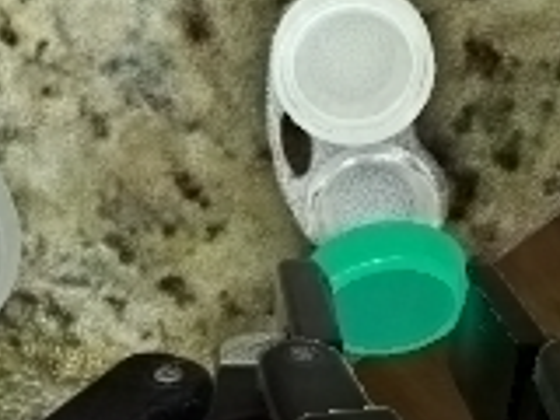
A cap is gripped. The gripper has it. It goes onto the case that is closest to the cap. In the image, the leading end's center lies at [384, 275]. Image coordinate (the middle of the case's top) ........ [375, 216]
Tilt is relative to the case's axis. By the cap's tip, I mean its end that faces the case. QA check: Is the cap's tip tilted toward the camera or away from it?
The tip is tilted 20° toward the camera.
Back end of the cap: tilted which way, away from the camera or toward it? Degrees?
Away from the camera, 20°
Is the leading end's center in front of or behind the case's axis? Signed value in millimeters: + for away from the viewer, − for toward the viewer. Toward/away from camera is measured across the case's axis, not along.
3.8
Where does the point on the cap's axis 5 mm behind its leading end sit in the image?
[387, 296]
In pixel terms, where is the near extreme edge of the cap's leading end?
[376, 221]
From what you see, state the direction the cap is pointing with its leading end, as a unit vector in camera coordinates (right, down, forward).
[0.01, -0.72, 0.70]
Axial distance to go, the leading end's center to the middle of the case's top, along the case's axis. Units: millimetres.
16.7 mm
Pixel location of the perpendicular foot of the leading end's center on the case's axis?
[381, 257]
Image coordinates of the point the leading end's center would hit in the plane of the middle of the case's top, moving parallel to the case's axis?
[377, 232]
